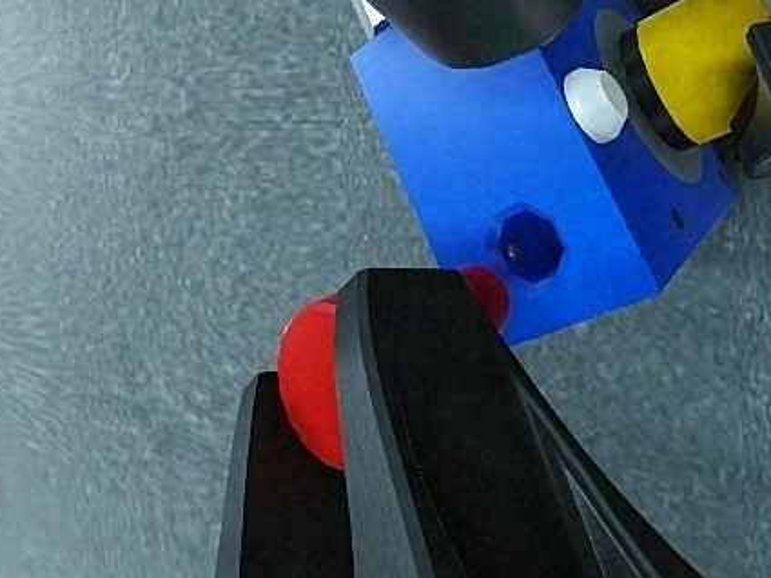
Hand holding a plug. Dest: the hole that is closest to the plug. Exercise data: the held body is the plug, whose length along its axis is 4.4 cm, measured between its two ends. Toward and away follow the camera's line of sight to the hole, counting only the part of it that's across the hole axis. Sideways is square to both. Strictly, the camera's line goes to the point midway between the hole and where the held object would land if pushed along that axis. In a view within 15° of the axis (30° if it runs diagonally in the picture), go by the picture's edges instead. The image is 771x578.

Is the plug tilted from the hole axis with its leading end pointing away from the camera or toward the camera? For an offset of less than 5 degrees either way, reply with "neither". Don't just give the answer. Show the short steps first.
Leading end at (487, 295)
30 mm back along its center line: (391, 352)
If it were straight, that would be at (395, 357)
The difference has a component of 1.4 px away from the camera
At about 4.13 px/mm, that's 1.4 / 4.13 = 0.3 mm
Its tail end leans asin(0.3 / 30) = 1° that way, so its leading end points toward the camera
Answer: neither

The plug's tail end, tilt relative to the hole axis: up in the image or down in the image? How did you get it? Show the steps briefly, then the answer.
Leading end at (487, 295)
30 mm back along its center line: (391, 352)
If it were straight, that would be at (395, 357)
The difference has a component of 6.9 px up in the image
At about 5.93 px/mm, that's 6.9 / 5.93 = 1.2 mm
Its tail end leans asin(1.2 / 30) = 2° that way, so its leading end points down in the image
Answer: up

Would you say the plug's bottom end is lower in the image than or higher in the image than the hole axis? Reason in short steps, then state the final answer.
Leading end at (487, 295), hole at (525, 249)
Gap along the axis ≈ 17.7 mm
Pushed straight in, it lands at (526, 268)
Its miss has a component of 16.7 px down in the image
Scale that way ≈ 4.26 px/mm
Offset = 16.7 / 4.26 = 3.9 mm
Answer: lower
